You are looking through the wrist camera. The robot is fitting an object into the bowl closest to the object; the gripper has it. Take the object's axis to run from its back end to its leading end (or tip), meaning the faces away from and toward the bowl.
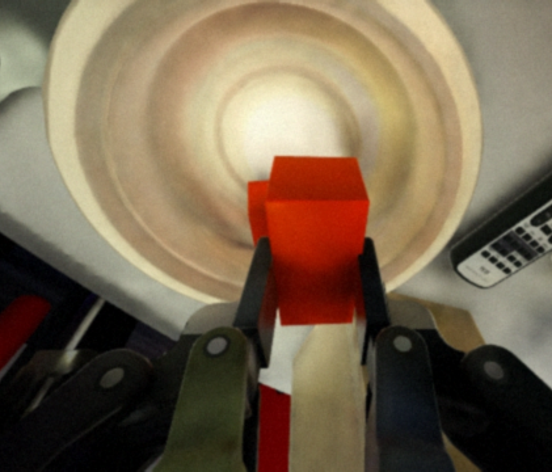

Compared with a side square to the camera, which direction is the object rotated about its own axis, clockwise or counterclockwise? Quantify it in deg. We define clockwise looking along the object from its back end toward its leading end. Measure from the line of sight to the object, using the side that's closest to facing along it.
clockwise, 2 degrees
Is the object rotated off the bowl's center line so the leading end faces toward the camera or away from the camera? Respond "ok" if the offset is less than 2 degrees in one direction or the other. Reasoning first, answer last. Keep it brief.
If it were straight, the object would be seen about 38° from end-on
It's seen about 37° from end-on
Its back end leans 38 - 37 = 1° toward the camera, so its leading end points away from the camera
Answer: ok
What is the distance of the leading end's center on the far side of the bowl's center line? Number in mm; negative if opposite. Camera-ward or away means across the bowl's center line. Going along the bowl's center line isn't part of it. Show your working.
Leading end at [316, 223], bowl at [288, 204]
Gap along the axis ≈ 2.0 mm
Pushed straight in, it lands at [315, 220]
Its miss has a component of 15.4 px away from the camera
Scale that way ≈ 1.98 px/mm
Offset = 15.4 / 1.98 = 7.8 mm
Answer: 7.8
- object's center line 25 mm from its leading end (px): [317, 266]
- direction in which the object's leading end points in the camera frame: [-0.09, -0.64, 0.77]
